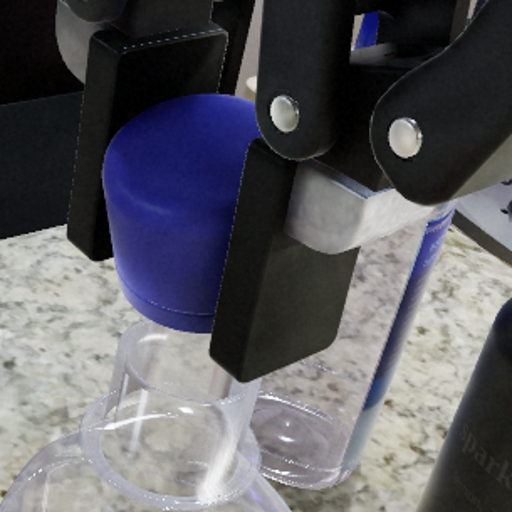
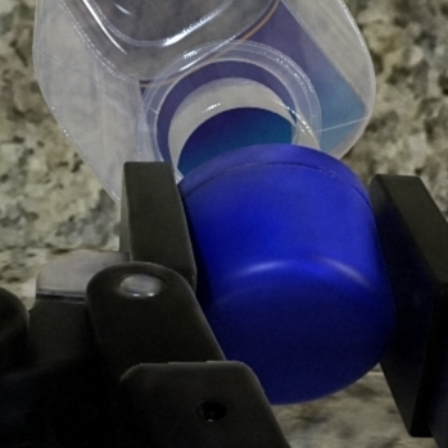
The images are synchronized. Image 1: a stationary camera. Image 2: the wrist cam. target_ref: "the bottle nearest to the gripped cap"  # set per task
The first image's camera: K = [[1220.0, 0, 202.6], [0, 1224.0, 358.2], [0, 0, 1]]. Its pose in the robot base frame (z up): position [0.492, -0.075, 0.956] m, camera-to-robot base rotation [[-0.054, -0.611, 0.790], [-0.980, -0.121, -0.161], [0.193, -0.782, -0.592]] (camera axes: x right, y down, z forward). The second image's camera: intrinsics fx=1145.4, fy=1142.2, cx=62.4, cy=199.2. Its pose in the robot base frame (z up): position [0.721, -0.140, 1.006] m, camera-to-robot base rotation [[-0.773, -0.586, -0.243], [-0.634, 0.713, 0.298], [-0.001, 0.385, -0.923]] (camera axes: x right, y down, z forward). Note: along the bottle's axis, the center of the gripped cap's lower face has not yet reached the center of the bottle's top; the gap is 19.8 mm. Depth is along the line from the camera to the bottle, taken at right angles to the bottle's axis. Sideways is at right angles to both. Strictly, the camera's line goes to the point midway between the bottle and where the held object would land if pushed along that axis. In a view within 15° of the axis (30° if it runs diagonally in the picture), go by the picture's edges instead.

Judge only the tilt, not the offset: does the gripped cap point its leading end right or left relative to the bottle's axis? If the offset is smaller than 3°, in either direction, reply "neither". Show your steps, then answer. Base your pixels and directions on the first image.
Leading end at (211,262)
20 mm back along its center line: (203,167)
If it were straight, that would be at (238,152)
The difference has a component of 30.5 px left
At about 6.72 px/mm, that's 30.5 / 6.72 = 4.5 mm
Its back end leans asin(4.5 / 20) = 13° that way, so its leading end points right
So: Right

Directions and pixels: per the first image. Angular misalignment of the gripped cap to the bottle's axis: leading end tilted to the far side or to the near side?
Far side

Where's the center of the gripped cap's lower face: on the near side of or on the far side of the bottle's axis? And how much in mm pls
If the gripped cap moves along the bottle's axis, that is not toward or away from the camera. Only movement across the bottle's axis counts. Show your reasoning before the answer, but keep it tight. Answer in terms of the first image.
The first image: leading end at (211,262), bottle at (190,358)
The second image: leading end at (263,222), bottle at (243,170)
Let g be the gap along the axis, d the offset away from the first image's camera, and s the offset to the right in the first image
s ≈ -0.3 mm
In the first image it looks 15.7 mm out along the axis: 0.8 g + 0.59 d = 15.7
In the second image it looks 8.2 mm out along the axis: 0.39 g - 0.88 d - 0.26 s = 8.2
Solving: g = 19.9 mm, d = -0.4 mm
So: 0.4 mm to the near side

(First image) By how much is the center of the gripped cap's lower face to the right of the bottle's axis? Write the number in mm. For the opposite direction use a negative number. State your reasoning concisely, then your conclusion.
Leading end at (211,262), bottle at (190,358)
Gap along the axis ≈ 19.8 mm
Pushed straight on, it lands at (188,360)
Its miss has a component of 1.6 px left
Scale that way ≈ 5.89 px/mm
Offset = 1.6 / 5.89 = 0.3 mm
So: -0.3
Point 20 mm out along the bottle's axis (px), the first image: (214,260)
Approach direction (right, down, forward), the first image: [-0.19, 0.78, 0.59]
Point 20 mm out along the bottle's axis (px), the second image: (263,219)
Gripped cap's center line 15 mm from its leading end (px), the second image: (276,298)
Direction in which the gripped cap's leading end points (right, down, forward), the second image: [0.01, -0.67, 0.74]
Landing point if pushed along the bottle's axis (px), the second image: (244,173)
